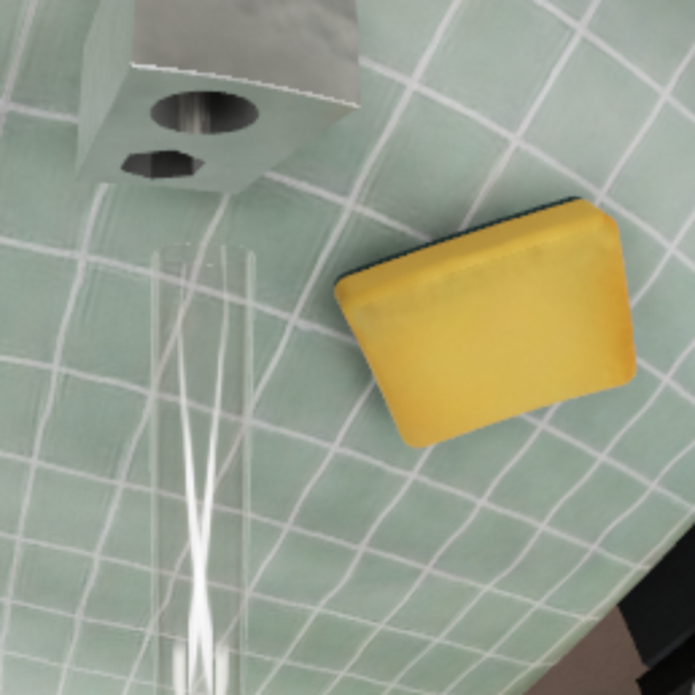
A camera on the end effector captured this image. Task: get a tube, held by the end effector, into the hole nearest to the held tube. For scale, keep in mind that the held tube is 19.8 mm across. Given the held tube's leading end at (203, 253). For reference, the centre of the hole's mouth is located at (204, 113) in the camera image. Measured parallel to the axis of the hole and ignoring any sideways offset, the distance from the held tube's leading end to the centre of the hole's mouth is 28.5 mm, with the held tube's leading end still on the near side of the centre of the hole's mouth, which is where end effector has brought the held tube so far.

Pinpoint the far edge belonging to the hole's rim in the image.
(204, 134)
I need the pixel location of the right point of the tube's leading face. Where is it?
(254, 254)
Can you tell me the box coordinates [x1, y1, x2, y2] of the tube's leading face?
[152, 241, 254, 263]
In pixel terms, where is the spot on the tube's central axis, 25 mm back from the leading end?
(201, 376)
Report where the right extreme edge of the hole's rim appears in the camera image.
(259, 115)
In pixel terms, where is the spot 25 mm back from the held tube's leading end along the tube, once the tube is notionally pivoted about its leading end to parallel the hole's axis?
(202, 376)
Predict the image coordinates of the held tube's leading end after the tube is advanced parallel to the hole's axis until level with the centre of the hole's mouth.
(205, 126)
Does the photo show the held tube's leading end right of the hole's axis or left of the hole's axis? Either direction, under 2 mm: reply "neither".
neither
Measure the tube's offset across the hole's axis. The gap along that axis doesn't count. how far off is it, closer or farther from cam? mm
farther, 6 mm
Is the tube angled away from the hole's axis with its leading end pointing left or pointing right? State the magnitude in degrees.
0.2° right
